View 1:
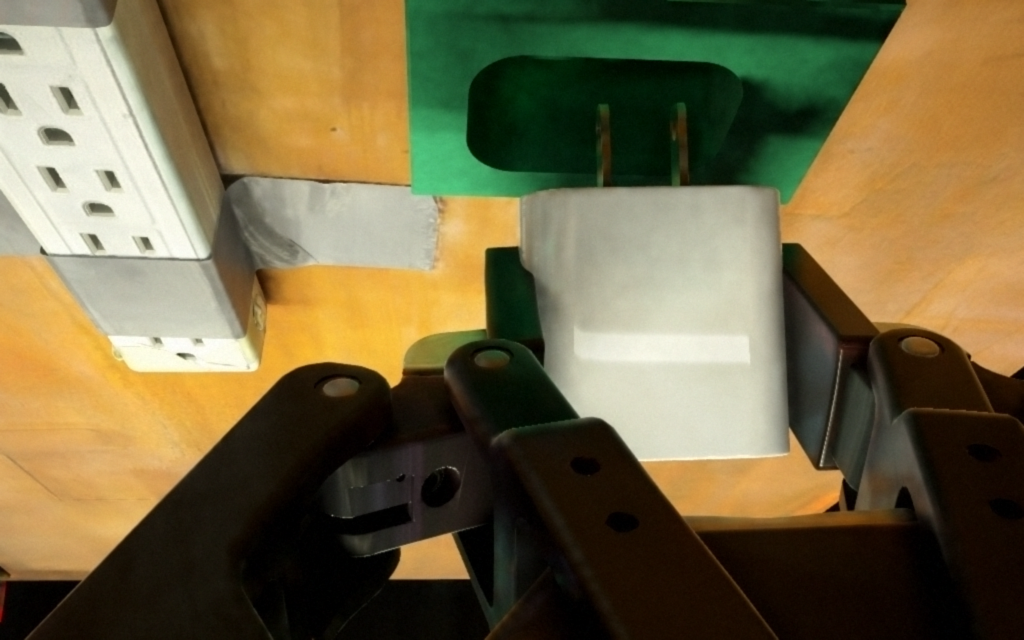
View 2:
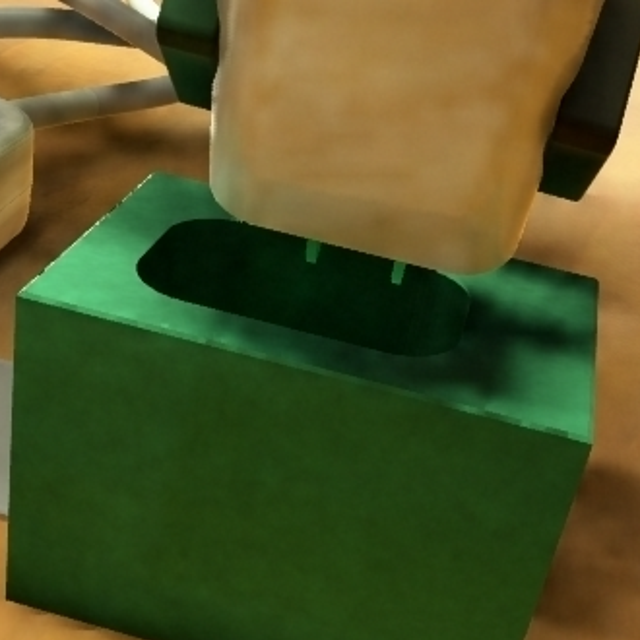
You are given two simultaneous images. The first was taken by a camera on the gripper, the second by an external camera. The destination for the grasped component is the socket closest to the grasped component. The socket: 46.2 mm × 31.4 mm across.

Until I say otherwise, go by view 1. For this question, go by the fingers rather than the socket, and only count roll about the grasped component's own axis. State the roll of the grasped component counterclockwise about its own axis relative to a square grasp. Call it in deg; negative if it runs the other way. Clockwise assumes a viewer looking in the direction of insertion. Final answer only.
+1

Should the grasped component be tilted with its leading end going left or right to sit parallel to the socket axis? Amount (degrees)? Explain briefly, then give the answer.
Leading end at (639, 105)
50 mm back along its center line: (649, 405)
If it were straight, that would be at (667, 381)
The difference has a component of 17.5 px left
At about 6.56 px/mm, that's 17.5 / 6.56 = 2.7 mm
Its rear end leans asin(2.7 / 50) = 3° that way, so its leading end points right
Answer: 3 degrees left

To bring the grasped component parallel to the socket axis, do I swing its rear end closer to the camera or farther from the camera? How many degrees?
23 degrees closer

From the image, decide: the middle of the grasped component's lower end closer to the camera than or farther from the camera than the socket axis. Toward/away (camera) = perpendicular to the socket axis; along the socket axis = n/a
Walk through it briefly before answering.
View 1: leading end at (639, 105), socket at (600, 121)
View 2: leading end at (355, 263), socket at (307, 281)
Let g be the gap along the axis, d the offset away from view 1's camera, and s the offset to the right in view 1
s ≈ 6.8 mm
In view 1 it looks -1.9 mm out along the axis: 0.79 g + 0.62 d - 0.02 s = -1.9
In view 2 it looks 3.9 mm out along the axis: 0.91 g - 0.4 d + 0.03 s = 3.9
Solving: g = 1.8 mm, d = -5.1 mm
Answer: closer

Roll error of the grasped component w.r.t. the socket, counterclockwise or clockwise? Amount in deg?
2 degrees counterclockwise

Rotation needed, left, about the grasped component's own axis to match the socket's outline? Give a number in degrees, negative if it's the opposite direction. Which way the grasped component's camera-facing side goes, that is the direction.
-2
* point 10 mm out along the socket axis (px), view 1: (604, 168)
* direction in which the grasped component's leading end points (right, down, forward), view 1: [-0.03, -1.00, 0.05]
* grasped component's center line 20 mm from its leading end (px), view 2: (375, 159)
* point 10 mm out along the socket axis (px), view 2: (319, 216)
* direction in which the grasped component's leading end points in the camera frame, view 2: [-0.10, 0.55, 0.83]
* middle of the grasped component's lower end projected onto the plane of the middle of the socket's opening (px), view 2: (353, 274)
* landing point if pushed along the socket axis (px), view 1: (638, 97)

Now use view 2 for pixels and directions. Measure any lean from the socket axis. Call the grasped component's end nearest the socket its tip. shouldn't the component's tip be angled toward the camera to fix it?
yes

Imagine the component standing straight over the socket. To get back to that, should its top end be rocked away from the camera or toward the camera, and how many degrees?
Away from the camera, 24 degrees.

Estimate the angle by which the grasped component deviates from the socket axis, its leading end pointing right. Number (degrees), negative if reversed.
+1
